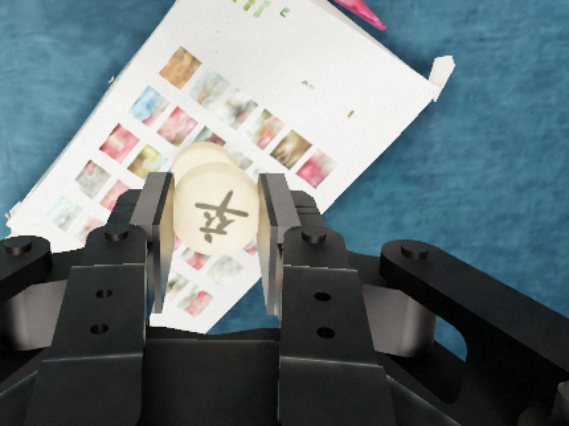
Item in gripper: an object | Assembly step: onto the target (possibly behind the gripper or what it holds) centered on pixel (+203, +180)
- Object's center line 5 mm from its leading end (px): [215, 208]
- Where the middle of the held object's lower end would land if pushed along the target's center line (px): [217, 149]
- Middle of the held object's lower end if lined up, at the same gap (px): [198, 239]

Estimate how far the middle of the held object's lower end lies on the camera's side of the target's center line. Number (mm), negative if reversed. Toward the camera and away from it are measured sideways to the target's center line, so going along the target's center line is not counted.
12.5

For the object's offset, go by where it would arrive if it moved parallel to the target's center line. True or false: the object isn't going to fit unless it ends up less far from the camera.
False
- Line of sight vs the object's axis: 24 degrees

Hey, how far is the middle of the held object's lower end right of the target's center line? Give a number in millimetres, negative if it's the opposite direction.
4.5

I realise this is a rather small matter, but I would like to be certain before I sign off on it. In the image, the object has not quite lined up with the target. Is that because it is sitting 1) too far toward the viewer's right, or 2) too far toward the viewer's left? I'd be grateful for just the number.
1
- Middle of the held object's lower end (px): [216, 201]
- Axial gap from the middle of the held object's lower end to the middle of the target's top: 49.4 mm

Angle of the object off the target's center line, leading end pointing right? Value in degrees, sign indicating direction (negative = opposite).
0

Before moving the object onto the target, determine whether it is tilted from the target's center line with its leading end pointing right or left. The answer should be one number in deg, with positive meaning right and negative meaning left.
0
